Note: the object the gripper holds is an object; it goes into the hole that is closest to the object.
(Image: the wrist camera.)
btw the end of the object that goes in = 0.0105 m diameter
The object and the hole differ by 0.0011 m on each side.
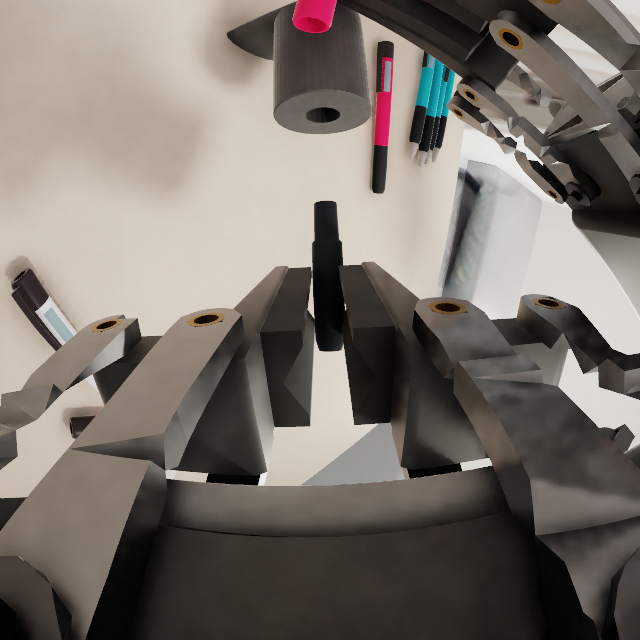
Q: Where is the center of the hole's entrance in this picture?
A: [322, 115]

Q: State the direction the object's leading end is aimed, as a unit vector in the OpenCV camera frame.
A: [-0.04, -1.00, -0.05]

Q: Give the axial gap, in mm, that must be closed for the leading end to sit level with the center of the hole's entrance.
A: 34.6 mm

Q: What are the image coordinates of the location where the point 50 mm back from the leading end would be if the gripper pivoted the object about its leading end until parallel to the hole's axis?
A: [331, 346]

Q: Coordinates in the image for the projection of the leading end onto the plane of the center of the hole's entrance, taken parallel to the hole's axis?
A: [321, 116]

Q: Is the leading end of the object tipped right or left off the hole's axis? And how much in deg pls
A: 0 deg

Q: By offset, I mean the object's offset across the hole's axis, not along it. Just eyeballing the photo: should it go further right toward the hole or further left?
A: It should go further right.

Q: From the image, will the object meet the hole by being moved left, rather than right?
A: No

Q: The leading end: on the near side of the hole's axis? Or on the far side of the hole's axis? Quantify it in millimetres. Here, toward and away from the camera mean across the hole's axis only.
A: far side, 0.6 mm

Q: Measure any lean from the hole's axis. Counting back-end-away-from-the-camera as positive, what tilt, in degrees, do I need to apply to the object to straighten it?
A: 5 degrees

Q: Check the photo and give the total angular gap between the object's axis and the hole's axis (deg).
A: 5 deg
